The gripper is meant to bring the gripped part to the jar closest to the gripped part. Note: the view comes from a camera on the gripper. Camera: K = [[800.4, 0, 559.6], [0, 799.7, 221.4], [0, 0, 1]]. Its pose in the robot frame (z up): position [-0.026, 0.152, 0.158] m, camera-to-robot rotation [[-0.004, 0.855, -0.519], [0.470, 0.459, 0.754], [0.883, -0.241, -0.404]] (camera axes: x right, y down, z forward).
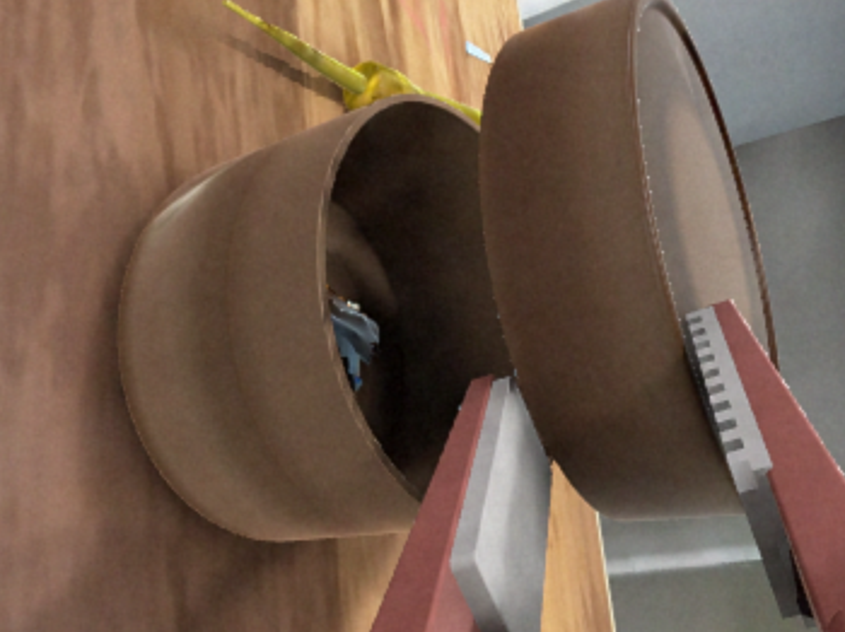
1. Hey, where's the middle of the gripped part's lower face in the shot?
[597, 265]

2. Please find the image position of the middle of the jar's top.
[471, 298]

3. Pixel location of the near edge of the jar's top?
[326, 334]

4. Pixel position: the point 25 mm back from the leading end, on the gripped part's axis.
[718, 239]

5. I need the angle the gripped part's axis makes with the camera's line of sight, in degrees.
71 degrees

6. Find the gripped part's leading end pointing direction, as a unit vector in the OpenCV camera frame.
[-0.91, 0.22, 0.36]

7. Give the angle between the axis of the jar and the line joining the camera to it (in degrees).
59 degrees

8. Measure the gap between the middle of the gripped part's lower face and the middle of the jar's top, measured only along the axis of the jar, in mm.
34 mm

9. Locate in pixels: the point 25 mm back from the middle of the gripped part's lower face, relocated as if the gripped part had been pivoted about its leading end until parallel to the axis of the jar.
[716, 236]

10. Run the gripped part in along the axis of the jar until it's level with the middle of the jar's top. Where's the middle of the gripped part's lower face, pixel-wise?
[456, 299]

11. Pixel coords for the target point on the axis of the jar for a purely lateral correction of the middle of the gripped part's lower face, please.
[608, 265]

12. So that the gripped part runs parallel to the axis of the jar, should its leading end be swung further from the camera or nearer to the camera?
Further

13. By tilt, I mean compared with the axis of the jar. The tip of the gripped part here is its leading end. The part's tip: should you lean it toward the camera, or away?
away

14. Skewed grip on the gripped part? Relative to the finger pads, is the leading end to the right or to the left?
Left

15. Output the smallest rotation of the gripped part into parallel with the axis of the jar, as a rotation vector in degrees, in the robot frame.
[3, 0, 0]

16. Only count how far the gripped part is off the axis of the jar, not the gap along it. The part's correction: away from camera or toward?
Away from the camera.

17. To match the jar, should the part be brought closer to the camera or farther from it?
Farther

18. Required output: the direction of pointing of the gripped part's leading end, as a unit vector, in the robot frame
[0.01, -0.06, -1.00]

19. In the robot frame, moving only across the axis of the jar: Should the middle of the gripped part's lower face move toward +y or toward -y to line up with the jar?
+y

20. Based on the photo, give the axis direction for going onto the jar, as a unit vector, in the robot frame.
[0.00, 0.00, -1.00]
